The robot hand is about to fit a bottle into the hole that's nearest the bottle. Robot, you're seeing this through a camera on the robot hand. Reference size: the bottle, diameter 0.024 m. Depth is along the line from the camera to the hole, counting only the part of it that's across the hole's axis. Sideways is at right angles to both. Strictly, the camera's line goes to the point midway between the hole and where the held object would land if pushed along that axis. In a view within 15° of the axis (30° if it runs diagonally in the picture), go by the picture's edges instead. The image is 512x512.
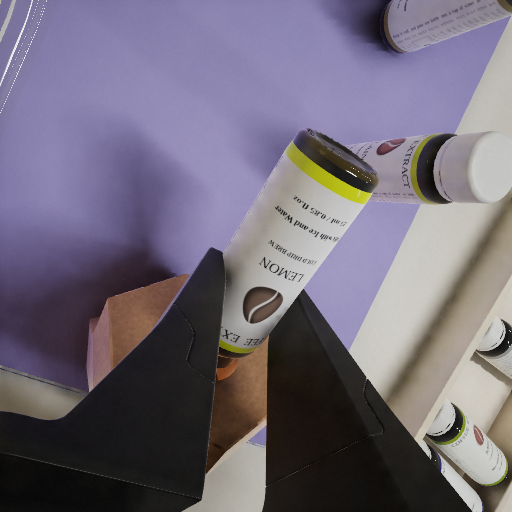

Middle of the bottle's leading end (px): x=210, y=347
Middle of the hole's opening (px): x=203, y=346
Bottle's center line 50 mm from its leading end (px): x=297, y=217
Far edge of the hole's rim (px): x=218, y=324
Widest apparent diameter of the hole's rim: 78 px
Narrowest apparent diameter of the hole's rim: 58 px
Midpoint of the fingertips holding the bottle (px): x=254, y=275
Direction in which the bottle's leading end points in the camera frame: [-0.49, 0.76, 0.42]
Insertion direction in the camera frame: [-0.45, 0.71, 0.54]
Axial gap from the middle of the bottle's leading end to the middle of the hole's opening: 5.9 mm
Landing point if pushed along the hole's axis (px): x=203, y=358

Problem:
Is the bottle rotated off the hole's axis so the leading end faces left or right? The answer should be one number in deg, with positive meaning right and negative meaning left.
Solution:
0

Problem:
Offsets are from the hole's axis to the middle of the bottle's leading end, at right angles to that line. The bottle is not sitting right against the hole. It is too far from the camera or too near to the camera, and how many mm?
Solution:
Too near to the camera, by 4.2 mm.

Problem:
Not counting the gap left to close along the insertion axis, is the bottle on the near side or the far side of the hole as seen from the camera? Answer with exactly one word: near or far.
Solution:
near

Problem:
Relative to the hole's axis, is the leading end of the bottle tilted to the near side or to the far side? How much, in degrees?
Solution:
Near side, 7°

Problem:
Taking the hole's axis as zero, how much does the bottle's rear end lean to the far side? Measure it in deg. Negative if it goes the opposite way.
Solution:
+7
